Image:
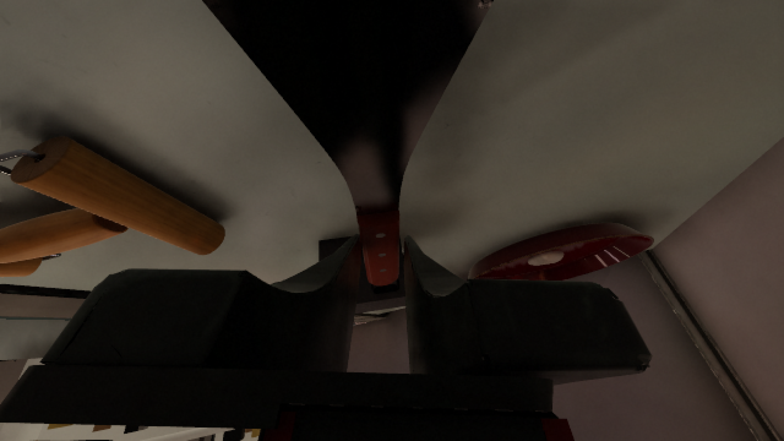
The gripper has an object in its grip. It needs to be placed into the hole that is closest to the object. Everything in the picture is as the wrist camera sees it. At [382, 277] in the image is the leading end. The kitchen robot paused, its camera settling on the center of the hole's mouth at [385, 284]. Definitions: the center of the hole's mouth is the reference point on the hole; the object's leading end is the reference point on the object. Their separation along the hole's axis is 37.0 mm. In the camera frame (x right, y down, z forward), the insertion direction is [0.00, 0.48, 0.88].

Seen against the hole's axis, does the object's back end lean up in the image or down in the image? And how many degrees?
up, 1°
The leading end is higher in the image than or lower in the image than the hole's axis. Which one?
lower
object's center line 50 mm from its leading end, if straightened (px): [380, 258]
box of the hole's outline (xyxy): [371, 275, 399, 293]
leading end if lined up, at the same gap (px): [384, 273]
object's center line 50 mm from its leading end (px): [381, 257]
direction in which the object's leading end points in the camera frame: [-0.01, 0.49, 0.87]
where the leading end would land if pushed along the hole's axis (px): [384, 287]
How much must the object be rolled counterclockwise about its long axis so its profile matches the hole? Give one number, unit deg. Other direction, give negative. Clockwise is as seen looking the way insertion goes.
-1
